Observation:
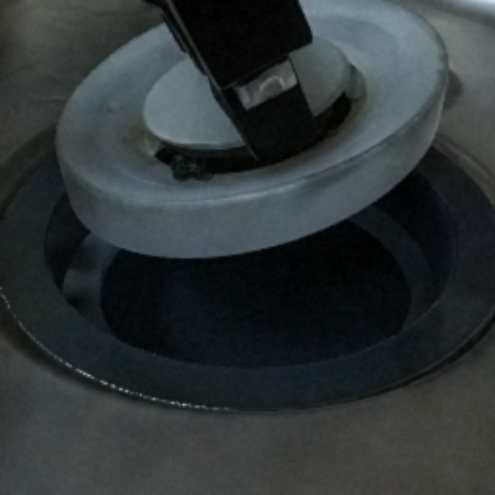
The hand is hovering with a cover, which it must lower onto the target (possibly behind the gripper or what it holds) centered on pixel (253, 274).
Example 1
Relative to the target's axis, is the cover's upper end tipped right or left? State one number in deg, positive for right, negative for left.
-14
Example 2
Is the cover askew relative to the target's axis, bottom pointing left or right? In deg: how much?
14° right
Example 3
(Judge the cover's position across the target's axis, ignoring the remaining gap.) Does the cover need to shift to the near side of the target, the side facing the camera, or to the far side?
near
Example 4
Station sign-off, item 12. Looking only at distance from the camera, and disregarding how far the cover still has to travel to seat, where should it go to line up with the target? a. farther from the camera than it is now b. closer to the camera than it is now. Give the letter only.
b
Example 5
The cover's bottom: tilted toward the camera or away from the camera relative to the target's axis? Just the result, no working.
away
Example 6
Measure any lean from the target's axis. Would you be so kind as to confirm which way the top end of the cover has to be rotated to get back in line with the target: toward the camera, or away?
Away
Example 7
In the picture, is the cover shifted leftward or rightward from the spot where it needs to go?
It's shifted leftward.
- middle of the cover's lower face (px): (246, 119)
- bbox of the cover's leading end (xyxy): [66, 25, 440, 257]
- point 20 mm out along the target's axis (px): (254, 232)
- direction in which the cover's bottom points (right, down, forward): [0.21, 0.54, 0.81]
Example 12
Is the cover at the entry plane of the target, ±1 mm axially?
no
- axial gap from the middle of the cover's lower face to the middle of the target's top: 51.6 mm
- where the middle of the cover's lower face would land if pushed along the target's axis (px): (245, 230)
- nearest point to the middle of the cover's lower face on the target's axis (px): (255, 159)
